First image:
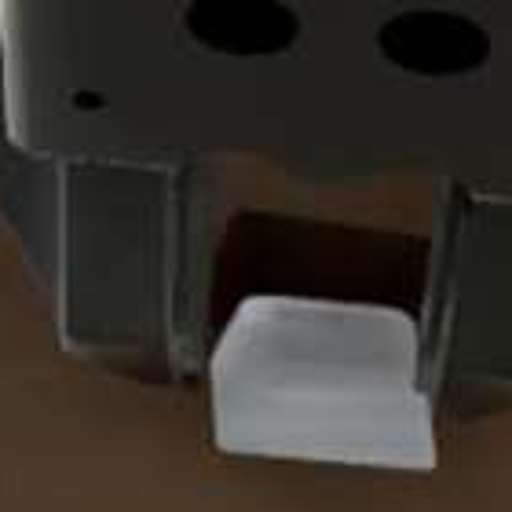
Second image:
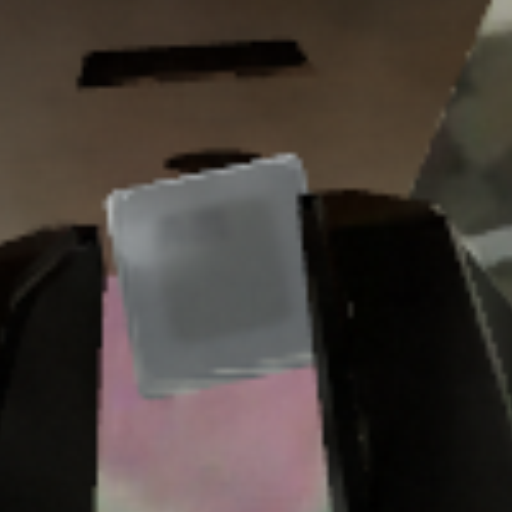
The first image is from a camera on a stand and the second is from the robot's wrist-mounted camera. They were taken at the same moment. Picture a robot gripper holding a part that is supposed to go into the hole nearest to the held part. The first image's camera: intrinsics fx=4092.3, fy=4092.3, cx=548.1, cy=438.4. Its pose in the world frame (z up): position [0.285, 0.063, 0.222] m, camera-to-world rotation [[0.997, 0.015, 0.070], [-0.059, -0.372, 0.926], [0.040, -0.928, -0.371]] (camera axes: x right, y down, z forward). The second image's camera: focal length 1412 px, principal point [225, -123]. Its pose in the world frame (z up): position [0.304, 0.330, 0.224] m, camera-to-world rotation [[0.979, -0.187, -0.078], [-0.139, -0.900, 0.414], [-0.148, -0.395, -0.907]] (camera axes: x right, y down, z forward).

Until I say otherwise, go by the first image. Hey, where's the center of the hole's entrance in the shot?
[328, 285]
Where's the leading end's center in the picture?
[320, 330]
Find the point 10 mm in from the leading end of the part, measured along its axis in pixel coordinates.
[328, 387]
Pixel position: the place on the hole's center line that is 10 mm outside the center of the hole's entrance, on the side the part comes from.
[318, 330]
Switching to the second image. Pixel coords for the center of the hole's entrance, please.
[193, 64]
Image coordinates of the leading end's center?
[200, 167]
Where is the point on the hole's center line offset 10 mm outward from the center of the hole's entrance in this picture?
[199, 187]
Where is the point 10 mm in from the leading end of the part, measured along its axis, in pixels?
[225, 296]
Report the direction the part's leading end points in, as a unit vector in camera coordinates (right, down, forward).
[-0.20, -0.92, 0.34]
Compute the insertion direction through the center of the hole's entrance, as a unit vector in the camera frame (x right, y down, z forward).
[-0.05, -0.91, 0.41]
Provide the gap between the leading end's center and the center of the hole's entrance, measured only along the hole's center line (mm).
8
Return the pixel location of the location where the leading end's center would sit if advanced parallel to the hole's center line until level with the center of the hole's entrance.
[195, 66]
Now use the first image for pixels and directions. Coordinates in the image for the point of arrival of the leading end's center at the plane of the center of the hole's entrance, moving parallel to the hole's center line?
[328, 293]
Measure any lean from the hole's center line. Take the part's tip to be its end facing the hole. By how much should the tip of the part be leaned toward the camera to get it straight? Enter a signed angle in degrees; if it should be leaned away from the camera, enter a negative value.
-3°
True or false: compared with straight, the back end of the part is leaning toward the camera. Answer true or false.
false
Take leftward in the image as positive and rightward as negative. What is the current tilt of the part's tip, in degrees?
9°
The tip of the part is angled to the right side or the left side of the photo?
It is angled to the left side.
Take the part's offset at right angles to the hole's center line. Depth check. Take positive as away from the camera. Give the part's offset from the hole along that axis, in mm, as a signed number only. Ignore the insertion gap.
+1
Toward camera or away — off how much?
1 mm away from the camera.
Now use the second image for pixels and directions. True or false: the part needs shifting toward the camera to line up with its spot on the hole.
True
